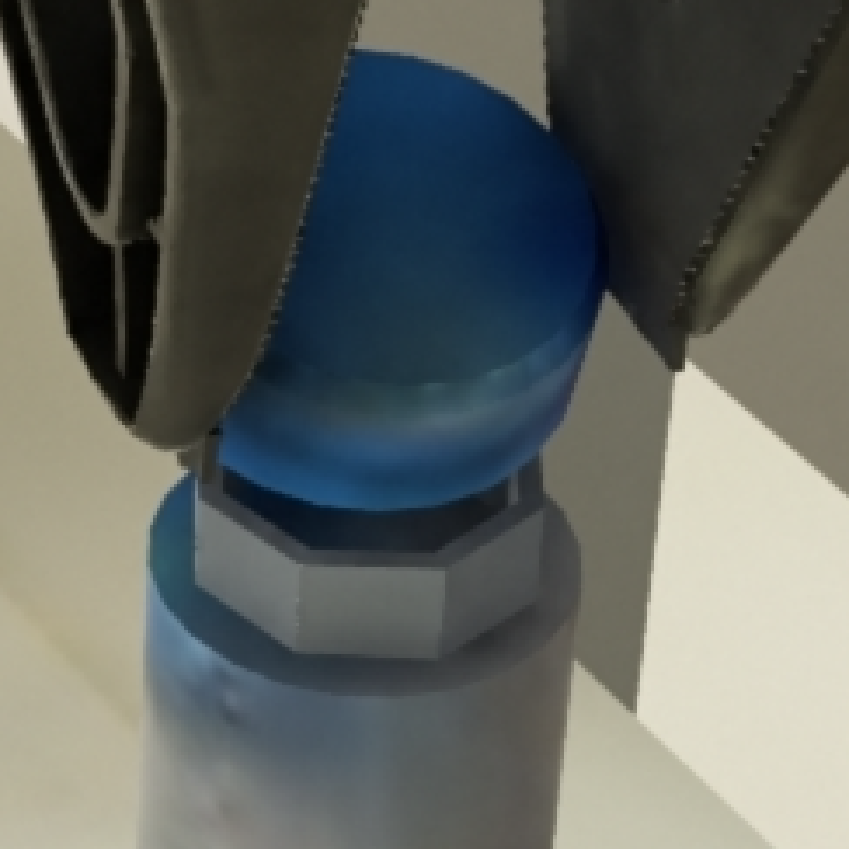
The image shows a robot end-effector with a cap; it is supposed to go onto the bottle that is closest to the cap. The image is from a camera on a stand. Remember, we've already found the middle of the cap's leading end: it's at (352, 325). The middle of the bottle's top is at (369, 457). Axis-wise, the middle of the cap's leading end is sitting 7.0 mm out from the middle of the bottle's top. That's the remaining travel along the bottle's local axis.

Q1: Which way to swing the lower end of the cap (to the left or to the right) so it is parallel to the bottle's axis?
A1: Right

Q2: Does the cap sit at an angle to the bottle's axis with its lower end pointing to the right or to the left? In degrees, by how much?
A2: Left, 7°

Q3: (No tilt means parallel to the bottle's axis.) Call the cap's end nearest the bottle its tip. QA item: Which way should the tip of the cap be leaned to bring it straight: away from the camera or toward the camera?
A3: The tip should be leaned 13° toward the camera.

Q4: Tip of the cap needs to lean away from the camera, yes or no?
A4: No

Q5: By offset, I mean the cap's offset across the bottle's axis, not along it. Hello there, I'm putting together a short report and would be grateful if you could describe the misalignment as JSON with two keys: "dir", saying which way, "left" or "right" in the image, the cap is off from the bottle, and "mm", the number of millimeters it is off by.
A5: {"dir": "left", "mm": 1.5}

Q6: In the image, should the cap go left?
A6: No

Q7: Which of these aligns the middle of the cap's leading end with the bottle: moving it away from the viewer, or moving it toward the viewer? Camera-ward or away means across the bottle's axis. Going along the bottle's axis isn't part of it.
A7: Toward

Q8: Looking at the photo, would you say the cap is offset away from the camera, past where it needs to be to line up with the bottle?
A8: Yes

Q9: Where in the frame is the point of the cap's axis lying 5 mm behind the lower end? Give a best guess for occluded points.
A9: (366, 269)

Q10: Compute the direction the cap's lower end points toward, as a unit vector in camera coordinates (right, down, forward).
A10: [-0.11, 0.60, 0.79]

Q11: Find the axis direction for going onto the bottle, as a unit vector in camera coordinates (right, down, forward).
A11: [-0.01, 0.78, 0.63]

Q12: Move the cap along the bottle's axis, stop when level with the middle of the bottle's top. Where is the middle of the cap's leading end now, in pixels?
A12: (345, 424)
